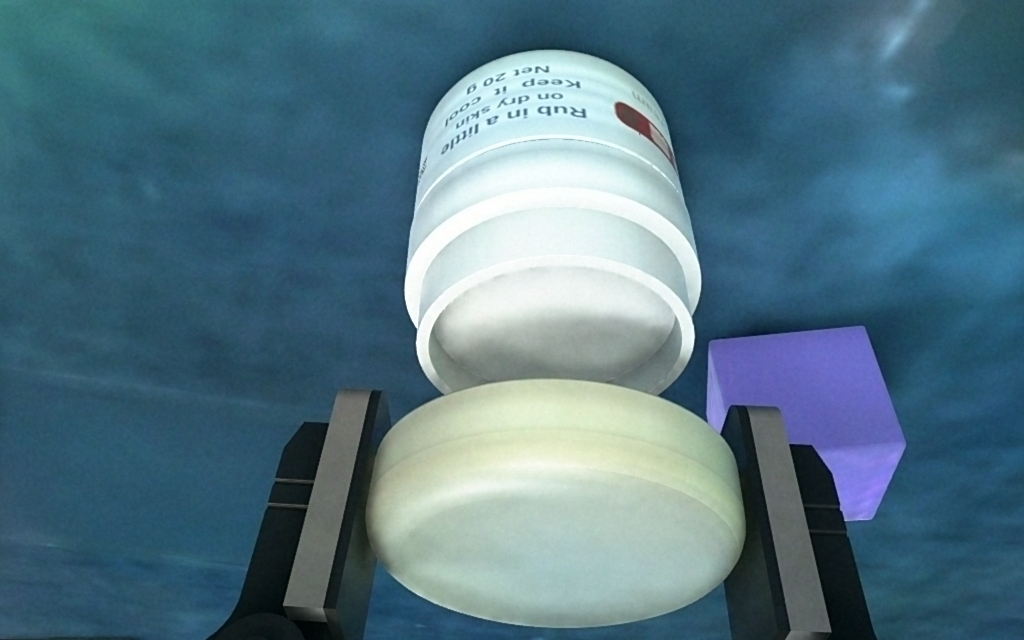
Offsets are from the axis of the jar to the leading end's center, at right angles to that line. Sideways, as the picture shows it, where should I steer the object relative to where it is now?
Further right
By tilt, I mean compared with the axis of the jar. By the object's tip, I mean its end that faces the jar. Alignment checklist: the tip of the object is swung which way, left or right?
right
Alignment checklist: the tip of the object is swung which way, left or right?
right
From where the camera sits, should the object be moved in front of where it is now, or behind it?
in front
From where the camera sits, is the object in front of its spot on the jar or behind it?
behind
